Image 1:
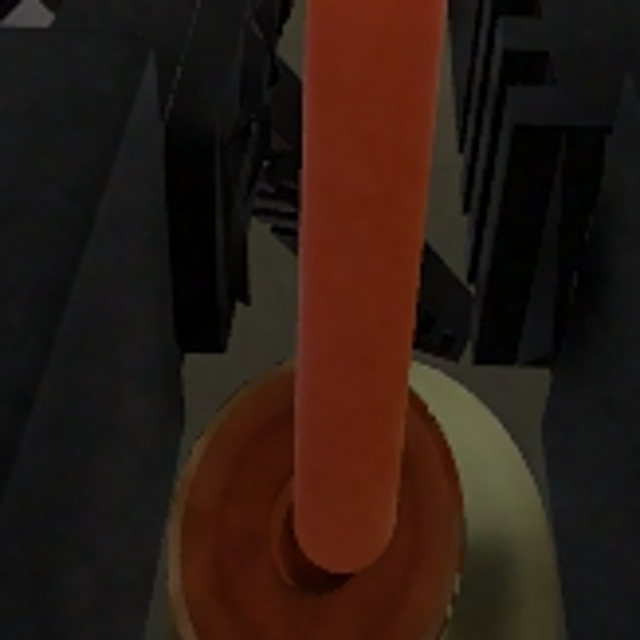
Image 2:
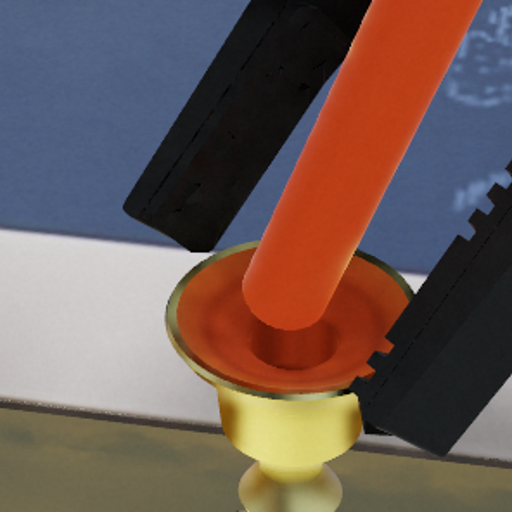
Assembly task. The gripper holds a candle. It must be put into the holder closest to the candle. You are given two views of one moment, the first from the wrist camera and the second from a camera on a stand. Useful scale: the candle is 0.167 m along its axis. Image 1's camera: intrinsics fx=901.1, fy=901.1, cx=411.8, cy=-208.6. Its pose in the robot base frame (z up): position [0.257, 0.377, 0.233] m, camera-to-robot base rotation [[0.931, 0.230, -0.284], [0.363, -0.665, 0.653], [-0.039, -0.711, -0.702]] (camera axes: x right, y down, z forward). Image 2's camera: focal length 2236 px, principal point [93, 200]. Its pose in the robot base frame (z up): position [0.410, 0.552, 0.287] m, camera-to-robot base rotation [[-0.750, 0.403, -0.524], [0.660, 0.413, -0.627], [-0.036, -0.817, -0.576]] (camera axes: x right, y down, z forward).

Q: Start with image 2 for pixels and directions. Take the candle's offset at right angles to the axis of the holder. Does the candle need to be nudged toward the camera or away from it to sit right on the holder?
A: Away from it

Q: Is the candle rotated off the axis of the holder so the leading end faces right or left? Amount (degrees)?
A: left, 16°

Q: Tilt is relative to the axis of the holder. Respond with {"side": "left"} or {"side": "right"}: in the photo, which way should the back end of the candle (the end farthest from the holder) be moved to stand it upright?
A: {"side": "left"}

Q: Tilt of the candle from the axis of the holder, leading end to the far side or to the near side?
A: far side

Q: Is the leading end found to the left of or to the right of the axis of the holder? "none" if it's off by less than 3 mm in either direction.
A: none
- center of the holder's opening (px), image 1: [315, 521]
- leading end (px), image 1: [344, 516]
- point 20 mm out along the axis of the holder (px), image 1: [293, 493]
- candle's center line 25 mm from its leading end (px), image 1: [353, 375]
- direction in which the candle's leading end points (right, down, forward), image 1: [-0.07, 0.91, 0.41]
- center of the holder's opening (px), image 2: [293, 312]
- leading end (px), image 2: [281, 298]
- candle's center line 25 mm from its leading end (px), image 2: [339, 180]
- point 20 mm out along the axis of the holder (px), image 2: [296, 192]
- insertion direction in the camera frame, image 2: [0.04, 0.82, 0.58]
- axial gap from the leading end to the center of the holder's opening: 5 mm
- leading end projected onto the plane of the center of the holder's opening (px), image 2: [281, 328]
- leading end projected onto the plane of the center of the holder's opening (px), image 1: [348, 523]
